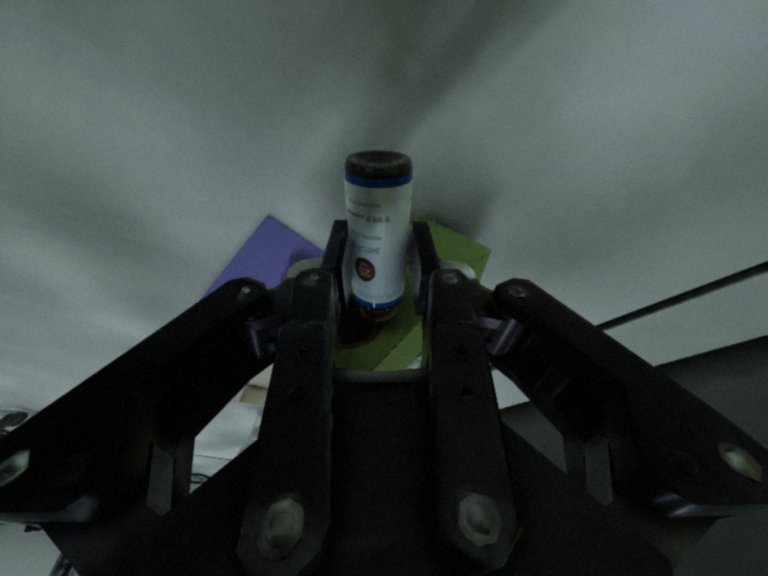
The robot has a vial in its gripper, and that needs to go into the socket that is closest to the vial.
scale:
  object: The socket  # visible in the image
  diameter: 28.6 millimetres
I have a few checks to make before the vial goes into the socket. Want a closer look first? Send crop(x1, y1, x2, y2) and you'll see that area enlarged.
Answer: crop(230, 150, 490, 410)
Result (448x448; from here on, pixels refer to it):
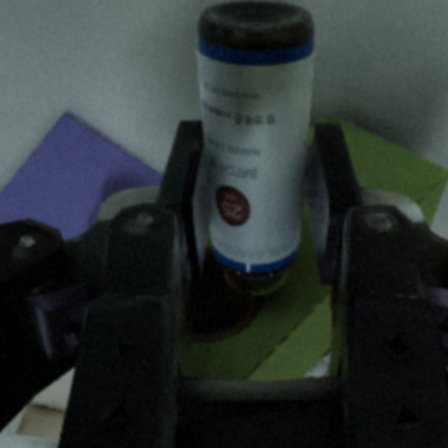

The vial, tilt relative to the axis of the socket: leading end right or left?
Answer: Left

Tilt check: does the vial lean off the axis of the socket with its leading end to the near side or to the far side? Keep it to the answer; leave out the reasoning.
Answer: Near side

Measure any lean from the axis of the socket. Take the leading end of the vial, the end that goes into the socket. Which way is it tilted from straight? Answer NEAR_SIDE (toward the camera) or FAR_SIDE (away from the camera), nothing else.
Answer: NEAR_SIDE

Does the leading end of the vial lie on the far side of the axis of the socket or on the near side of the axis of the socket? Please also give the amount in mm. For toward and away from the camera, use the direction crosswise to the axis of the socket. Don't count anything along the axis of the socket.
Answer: Far side, 1.5 mm

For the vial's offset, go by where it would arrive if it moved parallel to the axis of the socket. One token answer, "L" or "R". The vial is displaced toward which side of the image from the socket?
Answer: R

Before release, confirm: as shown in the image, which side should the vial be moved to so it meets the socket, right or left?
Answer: Left

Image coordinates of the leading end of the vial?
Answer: (255, 272)

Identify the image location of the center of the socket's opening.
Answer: (207, 291)

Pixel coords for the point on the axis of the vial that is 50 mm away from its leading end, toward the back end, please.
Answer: (255, 108)

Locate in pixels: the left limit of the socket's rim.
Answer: (157, 296)

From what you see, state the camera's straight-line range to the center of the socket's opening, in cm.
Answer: 14.1 cm

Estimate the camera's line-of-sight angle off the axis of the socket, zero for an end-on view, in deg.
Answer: 36 degrees

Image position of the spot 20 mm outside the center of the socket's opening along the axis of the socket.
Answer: (200, 246)

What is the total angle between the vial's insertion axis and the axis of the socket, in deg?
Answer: 9 degrees
